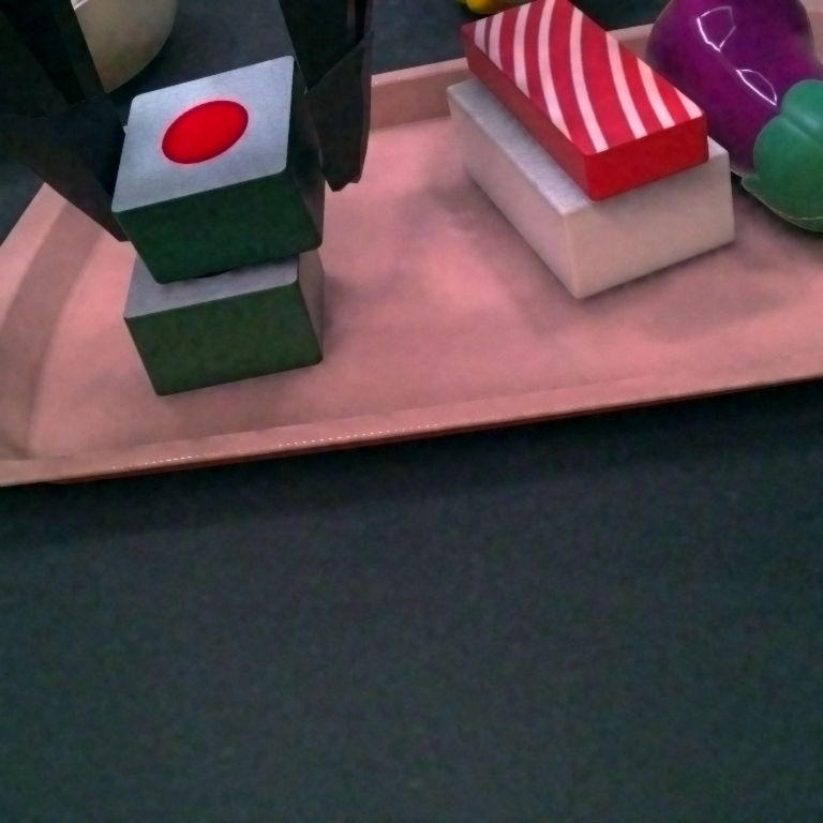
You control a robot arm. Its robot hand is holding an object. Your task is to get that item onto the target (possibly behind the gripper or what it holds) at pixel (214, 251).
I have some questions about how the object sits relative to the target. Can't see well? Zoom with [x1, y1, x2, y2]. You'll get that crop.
[70, 0, 490, 420]
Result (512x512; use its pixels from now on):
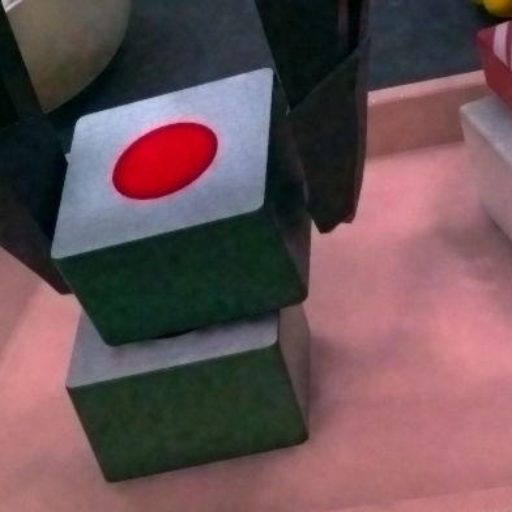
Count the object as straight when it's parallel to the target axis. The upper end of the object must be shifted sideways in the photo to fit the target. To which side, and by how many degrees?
Right, 7°
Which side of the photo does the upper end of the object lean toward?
The left.
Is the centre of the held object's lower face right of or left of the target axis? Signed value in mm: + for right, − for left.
9.0
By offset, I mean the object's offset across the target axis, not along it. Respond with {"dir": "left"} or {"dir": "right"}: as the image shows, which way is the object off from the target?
{"dir": "right"}
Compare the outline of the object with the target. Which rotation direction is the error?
Clockwise
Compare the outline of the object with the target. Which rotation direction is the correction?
Counterclockwise
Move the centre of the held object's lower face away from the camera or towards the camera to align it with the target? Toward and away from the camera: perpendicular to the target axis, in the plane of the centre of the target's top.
towards
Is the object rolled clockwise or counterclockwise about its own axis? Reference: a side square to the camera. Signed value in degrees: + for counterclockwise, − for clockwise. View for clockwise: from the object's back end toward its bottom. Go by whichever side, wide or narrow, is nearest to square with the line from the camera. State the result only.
-22
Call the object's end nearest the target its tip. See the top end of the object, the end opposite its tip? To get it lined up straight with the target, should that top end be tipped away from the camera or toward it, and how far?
Away from the camera, 10 degrees.
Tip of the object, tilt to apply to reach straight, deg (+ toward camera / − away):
10°
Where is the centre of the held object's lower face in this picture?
[213, 253]
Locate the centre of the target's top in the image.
[176, 306]
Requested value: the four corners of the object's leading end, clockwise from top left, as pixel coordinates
[126, 207], [316, 160], [309, 304], [104, 351]
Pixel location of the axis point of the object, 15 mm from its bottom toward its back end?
[179, 188]
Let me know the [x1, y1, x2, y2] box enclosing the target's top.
[60, 230, 282, 389]
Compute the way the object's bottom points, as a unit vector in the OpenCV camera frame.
[0.29, 0.61, 0.74]
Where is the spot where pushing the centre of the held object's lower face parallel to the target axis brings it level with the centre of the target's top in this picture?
[221, 277]
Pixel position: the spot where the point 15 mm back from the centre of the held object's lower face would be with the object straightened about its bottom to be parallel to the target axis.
[187, 176]
